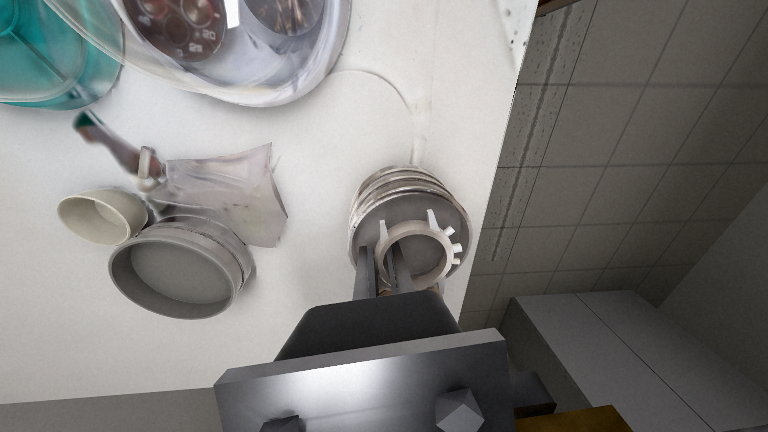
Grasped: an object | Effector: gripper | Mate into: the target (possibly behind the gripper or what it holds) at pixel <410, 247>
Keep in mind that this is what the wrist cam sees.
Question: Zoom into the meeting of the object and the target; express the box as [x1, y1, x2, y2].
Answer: [300, 120, 530, 350]
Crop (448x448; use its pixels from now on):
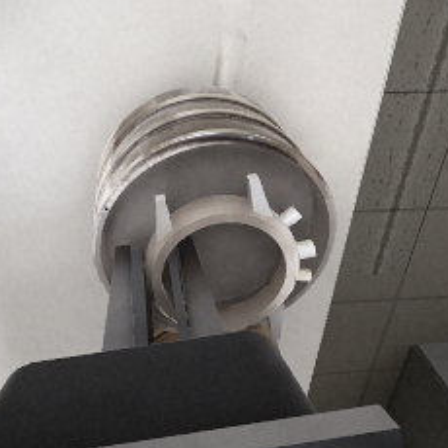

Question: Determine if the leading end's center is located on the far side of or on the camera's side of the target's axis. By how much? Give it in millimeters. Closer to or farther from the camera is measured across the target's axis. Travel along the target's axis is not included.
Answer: 1 mm to the far side

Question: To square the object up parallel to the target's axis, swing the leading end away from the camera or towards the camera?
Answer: Towards

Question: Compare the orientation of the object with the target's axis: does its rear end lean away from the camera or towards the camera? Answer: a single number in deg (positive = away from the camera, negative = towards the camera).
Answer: -3
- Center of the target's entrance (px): [216, 248]
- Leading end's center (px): [218, 256]
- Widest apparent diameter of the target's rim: 232 px
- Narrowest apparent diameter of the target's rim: 183 px
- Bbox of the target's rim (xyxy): [100, 144, 329, 330]
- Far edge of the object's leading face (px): [233, 309]
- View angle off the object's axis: 36°
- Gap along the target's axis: 3 mm
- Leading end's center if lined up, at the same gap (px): [218, 255]
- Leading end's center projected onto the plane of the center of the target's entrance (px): [216, 250]
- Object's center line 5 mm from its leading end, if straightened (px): [221, 268]
